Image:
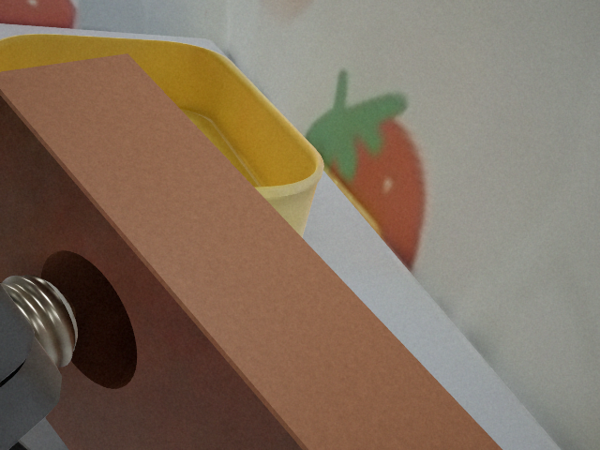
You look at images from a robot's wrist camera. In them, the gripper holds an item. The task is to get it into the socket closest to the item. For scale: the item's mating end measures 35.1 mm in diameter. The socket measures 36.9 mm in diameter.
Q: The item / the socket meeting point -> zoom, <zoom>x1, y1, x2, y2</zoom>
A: <zoom>0, 110, 340, 450</zoom>
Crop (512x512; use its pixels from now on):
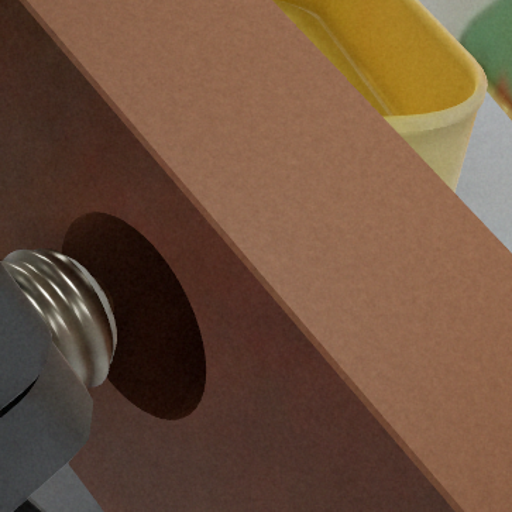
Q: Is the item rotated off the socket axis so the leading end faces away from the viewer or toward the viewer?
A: Toward
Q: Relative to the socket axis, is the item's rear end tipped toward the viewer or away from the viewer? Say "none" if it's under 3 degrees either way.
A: none
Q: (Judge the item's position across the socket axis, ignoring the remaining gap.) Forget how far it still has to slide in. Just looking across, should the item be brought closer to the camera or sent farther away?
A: closer
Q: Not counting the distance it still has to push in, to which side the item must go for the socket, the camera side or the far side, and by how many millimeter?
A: To the camera side, 2.1 mm.
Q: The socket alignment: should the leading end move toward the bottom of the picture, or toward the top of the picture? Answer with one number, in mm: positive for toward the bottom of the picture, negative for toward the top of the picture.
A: 5.3
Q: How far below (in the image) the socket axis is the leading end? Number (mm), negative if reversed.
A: -5.3
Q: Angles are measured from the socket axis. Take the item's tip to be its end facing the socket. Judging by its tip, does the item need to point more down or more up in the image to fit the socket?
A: down
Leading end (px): (103, 294)
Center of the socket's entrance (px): (129, 318)
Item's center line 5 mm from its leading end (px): (76, 308)
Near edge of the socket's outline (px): (185, 292)
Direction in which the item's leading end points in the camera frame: [0.60, -0.36, 0.72]
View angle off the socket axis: 62 degrees
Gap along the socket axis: 1.1 mm
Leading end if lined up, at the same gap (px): (123, 321)
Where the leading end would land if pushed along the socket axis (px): (109, 291)
